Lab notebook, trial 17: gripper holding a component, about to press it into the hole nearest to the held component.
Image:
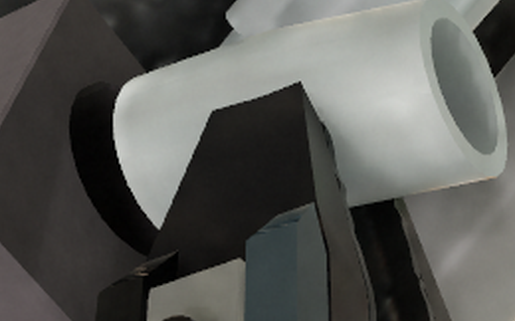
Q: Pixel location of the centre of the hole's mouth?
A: (133, 171)
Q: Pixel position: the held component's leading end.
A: (170, 161)
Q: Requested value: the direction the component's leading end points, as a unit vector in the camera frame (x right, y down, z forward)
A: [-0.79, 0.28, 0.55]
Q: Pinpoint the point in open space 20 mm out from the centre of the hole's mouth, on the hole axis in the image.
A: (273, 120)
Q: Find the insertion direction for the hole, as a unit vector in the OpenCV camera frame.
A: [-0.77, 0.35, 0.52]
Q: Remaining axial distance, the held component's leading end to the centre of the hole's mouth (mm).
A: 7 mm
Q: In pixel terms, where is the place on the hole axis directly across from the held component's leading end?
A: (177, 155)
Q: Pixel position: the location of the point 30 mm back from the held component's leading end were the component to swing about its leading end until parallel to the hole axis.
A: (399, 78)
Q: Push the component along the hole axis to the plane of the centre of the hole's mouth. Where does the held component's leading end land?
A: (126, 177)
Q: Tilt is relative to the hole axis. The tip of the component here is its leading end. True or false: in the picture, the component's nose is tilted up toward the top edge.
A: True
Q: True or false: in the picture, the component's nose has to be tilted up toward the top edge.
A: False
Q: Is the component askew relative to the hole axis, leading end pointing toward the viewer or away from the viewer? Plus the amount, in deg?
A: away, 1°
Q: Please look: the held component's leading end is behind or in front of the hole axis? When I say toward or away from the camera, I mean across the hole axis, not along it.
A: in front
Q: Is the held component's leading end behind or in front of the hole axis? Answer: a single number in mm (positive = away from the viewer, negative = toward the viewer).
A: -2
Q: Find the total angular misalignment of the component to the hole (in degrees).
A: 5°
